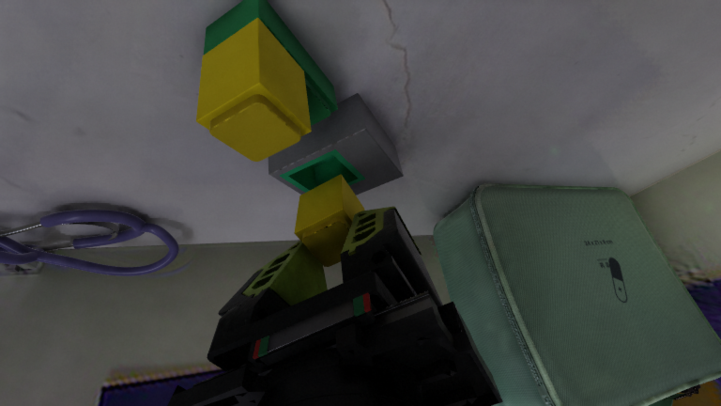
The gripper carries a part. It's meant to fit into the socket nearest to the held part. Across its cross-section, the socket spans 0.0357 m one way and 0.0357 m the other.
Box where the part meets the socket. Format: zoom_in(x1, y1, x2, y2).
zoom_in(230, 110, 420, 300)
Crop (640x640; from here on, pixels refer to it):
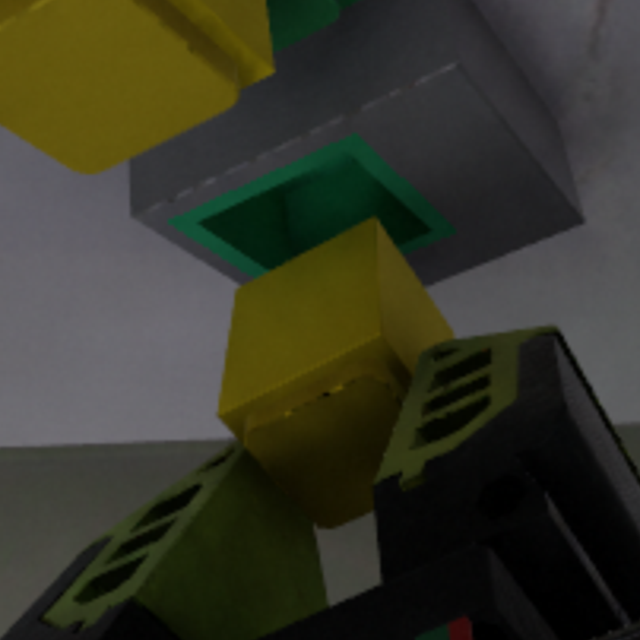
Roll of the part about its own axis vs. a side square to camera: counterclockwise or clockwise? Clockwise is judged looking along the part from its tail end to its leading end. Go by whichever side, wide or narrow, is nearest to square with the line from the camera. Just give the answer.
counterclockwise
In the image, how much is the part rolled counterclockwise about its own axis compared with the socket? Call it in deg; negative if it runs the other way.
-2
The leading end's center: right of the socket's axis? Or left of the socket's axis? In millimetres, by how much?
right, 3 mm
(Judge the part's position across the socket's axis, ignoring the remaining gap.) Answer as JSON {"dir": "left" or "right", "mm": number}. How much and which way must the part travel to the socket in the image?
{"dir": "left", "mm": 3}
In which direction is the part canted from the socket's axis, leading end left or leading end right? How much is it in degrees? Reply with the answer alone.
right, 5°
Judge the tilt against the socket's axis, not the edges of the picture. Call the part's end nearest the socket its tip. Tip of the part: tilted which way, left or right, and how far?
5° to the right
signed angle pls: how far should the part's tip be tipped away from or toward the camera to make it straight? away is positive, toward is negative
-28°
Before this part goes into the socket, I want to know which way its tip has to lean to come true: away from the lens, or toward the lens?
Toward the lens
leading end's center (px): [347, 311]
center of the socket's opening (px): [319, 227]
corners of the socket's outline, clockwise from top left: [196, 222], [348, 152], [433, 231], [295, 289]
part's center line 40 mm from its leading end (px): [348, 444]
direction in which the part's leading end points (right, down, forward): [-0.08, -0.56, 0.82]
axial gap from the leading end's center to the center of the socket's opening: 20 mm
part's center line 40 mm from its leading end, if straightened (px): [374, 501]
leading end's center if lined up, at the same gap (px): [331, 311]
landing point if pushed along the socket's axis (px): [334, 226]
